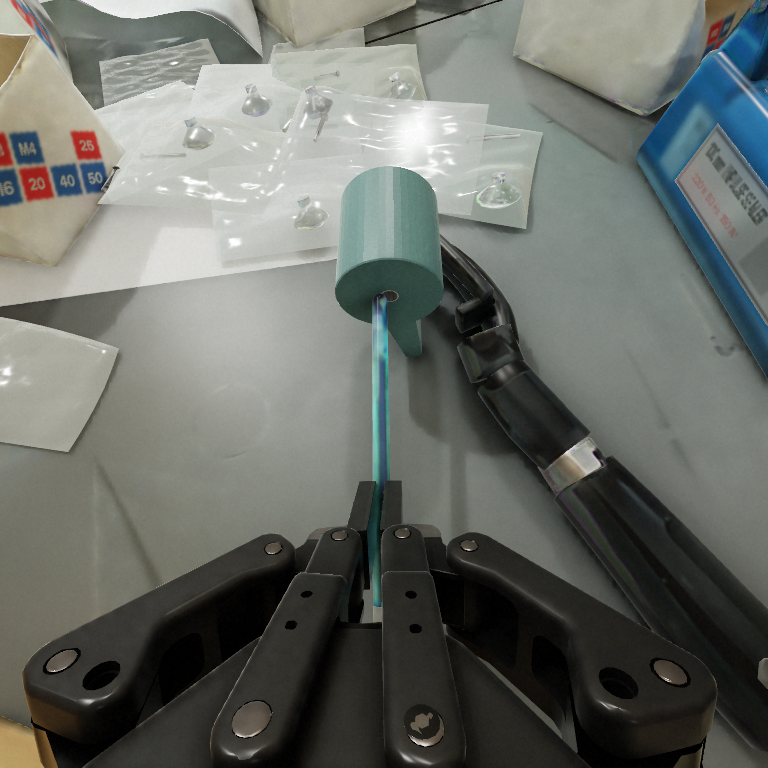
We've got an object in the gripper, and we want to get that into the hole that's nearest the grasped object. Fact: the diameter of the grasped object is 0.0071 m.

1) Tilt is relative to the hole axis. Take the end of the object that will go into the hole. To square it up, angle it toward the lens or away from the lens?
Away from the lens
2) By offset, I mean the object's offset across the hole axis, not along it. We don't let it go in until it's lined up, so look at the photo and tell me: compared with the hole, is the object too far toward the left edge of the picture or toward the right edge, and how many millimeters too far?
Toward the left edge, 4.6 mm
